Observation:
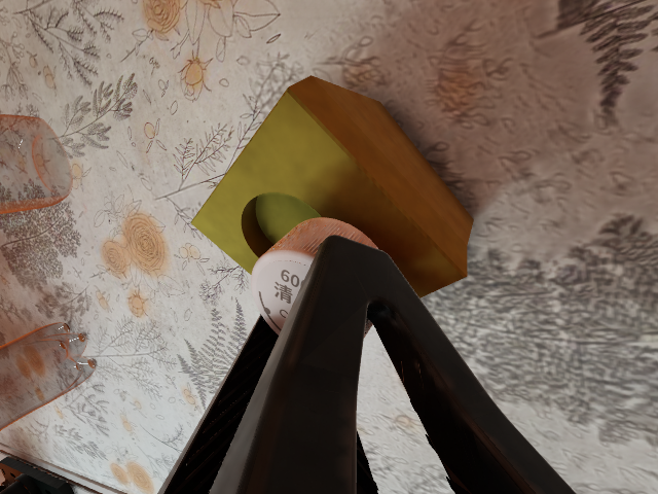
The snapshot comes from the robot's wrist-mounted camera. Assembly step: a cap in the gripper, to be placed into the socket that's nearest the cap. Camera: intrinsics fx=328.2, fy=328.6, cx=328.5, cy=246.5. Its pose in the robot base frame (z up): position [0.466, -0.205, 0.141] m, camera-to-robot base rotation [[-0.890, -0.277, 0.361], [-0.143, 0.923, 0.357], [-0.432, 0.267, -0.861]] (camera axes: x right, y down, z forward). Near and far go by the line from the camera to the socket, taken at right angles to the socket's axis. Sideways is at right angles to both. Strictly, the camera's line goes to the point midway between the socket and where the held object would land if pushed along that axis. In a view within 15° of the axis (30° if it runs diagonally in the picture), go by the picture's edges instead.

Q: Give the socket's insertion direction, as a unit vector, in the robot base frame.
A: [0.15, -0.31, -0.94]

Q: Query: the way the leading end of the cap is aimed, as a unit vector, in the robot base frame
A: [-0.01, -0.23, -0.97]

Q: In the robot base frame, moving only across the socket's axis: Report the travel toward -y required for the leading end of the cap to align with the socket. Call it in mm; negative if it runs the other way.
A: -5

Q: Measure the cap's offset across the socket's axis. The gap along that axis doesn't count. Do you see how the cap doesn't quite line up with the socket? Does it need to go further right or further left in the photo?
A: It needs to go further left.

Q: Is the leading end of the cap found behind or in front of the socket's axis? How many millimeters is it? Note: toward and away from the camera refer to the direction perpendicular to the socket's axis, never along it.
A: in front, 12 mm

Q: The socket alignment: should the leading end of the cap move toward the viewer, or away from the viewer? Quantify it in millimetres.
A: away, 12 mm

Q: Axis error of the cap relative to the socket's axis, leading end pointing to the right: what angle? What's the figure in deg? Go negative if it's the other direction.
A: 11

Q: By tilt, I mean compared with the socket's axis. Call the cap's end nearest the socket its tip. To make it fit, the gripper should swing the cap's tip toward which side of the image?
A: Left

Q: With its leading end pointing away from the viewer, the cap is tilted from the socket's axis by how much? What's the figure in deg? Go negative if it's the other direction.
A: 0

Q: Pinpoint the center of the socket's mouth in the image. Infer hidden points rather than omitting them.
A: (285, 237)

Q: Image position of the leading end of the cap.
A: (334, 271)

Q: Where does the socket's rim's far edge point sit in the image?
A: (270, 267)

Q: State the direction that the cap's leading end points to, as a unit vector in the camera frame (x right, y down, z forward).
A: [0.47, -0.46, 0.75]

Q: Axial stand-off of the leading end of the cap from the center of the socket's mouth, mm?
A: 14 mm

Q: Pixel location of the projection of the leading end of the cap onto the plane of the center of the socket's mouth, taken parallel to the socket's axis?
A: (349, 239)
